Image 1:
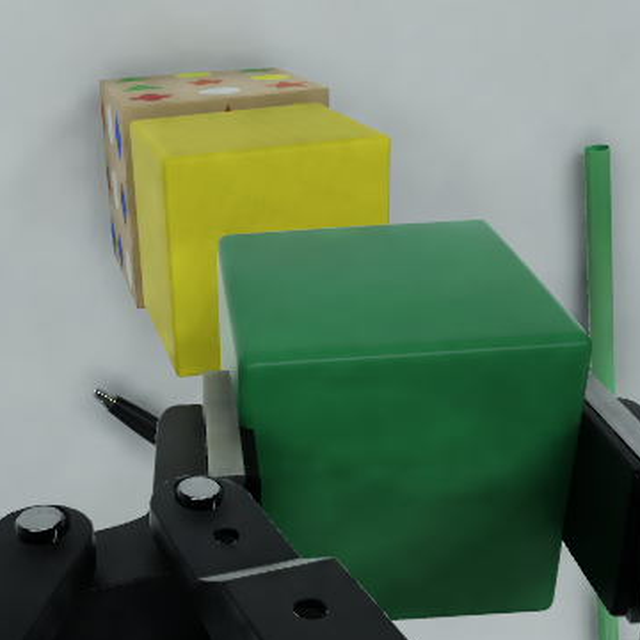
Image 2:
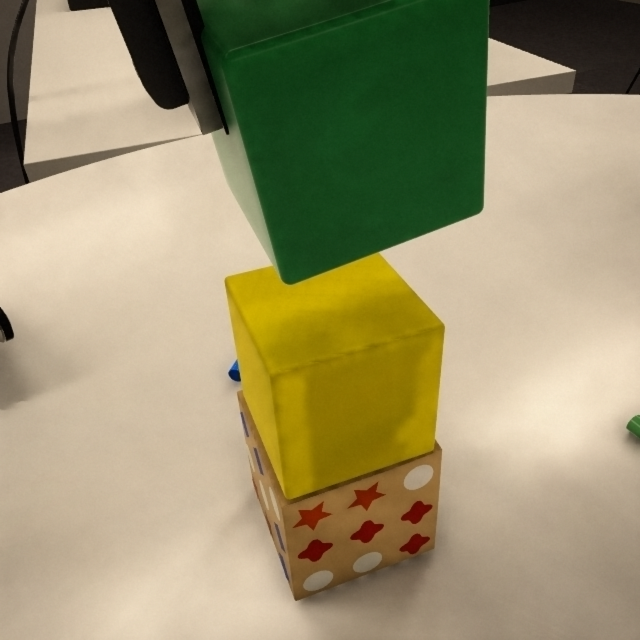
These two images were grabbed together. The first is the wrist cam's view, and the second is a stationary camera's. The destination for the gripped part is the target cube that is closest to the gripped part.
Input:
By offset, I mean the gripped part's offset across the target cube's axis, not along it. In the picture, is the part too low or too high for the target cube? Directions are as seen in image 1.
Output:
It's too low in the picture.
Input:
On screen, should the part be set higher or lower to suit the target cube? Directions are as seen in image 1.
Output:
higher
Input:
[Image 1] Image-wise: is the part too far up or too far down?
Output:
Too far down
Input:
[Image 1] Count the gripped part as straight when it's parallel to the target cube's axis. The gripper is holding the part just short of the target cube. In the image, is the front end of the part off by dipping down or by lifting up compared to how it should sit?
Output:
up
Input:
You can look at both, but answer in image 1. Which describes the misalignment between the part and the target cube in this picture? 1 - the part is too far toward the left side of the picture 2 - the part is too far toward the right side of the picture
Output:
2
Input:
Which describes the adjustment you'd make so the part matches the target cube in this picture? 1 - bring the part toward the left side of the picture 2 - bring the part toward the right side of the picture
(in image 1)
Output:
1
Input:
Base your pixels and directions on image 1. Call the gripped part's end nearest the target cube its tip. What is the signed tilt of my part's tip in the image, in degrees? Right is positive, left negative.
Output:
8.4°
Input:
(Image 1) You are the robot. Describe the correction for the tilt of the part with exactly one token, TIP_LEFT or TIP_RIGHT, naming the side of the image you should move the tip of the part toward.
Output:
TIP_LEFT
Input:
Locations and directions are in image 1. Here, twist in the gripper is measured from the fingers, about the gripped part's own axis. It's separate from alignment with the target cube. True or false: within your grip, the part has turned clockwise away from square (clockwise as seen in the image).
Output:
False
